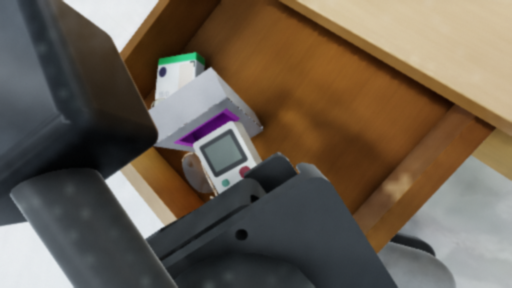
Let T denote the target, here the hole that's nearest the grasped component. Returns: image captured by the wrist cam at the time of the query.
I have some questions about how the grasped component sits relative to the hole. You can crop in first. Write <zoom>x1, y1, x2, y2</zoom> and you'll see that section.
<zoom>150, 100, 270, 220</zoom>
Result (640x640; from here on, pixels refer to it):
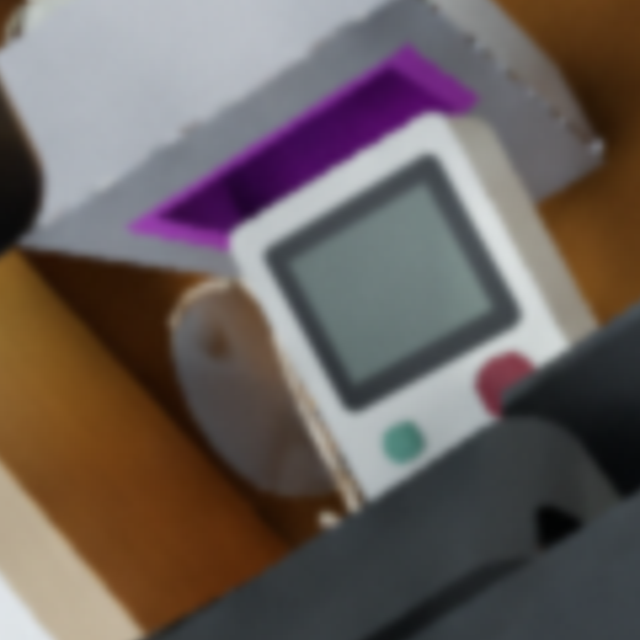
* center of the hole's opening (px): (314, 160)
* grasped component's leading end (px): (358, 171)
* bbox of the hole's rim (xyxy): [154, 65, 456, 239]
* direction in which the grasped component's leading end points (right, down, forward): [-0.48, -0.88, 0.03]
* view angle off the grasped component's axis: 80.1°
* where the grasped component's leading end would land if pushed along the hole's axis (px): (342, 141)
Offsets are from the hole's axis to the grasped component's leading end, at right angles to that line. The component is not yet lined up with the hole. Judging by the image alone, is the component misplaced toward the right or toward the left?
Toward the right
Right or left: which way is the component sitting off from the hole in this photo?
right
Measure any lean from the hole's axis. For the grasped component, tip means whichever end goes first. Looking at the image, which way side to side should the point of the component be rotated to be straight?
Right
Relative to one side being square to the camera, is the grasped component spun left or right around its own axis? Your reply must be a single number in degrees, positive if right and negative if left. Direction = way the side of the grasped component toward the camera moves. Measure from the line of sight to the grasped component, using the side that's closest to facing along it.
-20.2
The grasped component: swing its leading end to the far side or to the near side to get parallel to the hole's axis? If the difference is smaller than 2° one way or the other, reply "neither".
far side
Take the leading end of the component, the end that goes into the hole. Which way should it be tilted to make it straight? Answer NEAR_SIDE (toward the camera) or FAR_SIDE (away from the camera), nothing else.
FAR_SIDE
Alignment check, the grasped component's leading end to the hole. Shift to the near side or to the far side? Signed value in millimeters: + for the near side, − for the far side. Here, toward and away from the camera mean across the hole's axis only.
-2
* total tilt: 11.6°
